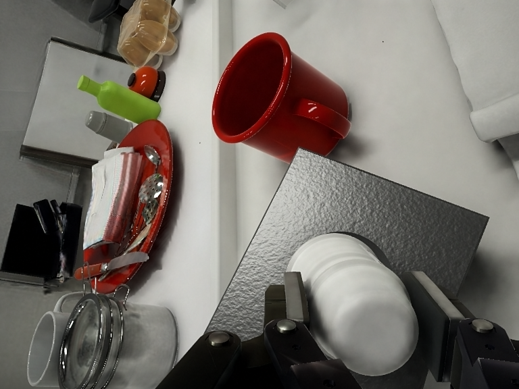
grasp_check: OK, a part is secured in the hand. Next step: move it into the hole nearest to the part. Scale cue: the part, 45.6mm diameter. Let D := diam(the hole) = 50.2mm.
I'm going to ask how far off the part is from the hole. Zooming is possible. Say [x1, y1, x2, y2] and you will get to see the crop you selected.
[190, 150, 420, 380]
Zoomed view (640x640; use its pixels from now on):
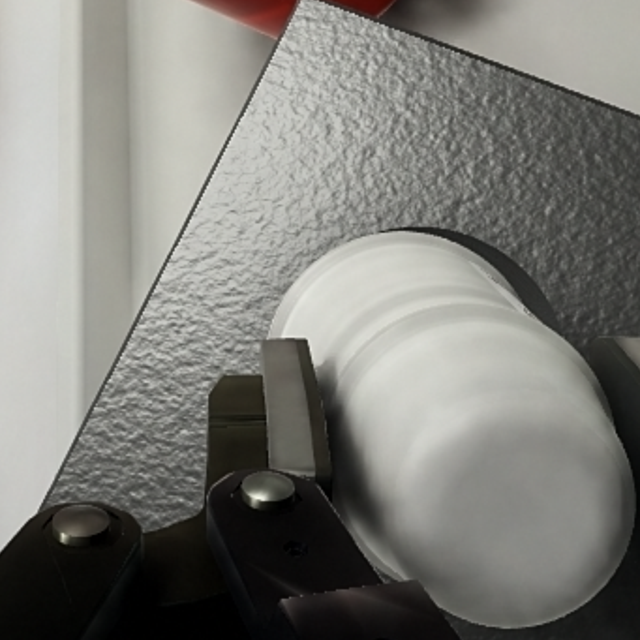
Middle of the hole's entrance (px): [418, 366]
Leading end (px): [399, 366]
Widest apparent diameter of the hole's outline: 296 px
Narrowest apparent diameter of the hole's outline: 286 px
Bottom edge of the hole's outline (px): [427, 517]
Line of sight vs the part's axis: 16°
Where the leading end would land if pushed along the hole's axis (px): [403, 372]
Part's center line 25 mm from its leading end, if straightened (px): [386, 345]
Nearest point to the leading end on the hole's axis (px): [415, 359]
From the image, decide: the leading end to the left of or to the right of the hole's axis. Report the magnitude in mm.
2.6 mm left
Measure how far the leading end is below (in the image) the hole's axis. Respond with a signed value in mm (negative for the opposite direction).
1.0
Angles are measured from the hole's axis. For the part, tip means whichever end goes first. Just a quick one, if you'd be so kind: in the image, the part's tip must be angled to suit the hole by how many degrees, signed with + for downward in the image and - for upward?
+20°
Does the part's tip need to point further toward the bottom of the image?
Yes
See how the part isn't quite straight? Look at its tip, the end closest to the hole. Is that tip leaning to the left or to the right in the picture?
Left
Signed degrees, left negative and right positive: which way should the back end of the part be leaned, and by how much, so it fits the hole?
-13°
